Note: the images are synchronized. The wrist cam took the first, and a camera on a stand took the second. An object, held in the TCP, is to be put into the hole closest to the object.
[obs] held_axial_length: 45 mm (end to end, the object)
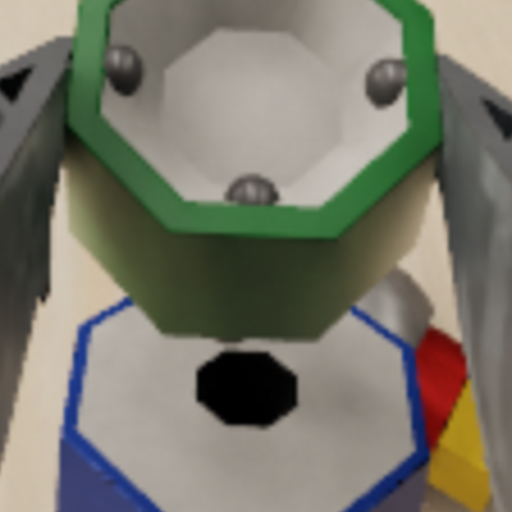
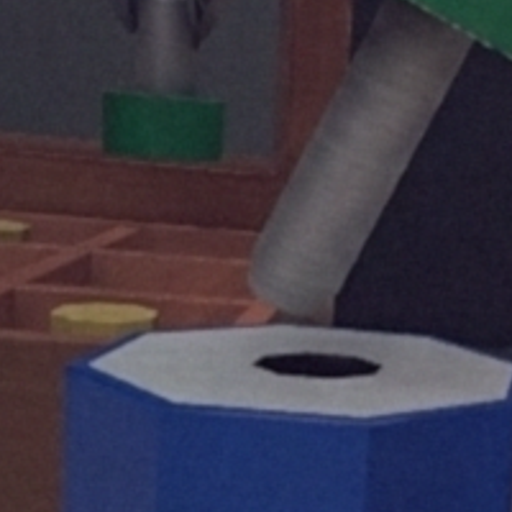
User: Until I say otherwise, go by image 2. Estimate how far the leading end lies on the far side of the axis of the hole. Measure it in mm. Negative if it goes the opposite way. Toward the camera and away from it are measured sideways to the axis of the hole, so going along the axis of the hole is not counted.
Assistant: -2
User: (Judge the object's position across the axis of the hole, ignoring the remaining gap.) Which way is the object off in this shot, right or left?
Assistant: It's off to the left.
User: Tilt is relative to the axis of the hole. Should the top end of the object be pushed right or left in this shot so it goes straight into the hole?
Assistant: Left.
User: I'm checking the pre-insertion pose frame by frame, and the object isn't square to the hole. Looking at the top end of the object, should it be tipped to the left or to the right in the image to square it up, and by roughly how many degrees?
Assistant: To the left, about 23°
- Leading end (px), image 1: (228, 318)
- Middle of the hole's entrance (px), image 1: (247, 387)
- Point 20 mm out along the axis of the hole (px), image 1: (265, 222)
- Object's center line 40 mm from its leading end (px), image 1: (252, 98)
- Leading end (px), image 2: (279, 301)
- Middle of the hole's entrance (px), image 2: (319, 365)
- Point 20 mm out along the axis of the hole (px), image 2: (330, 134)
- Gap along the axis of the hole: 6 mm
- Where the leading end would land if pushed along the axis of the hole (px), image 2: (276, 367)
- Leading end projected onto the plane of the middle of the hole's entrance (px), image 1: (224, 364)
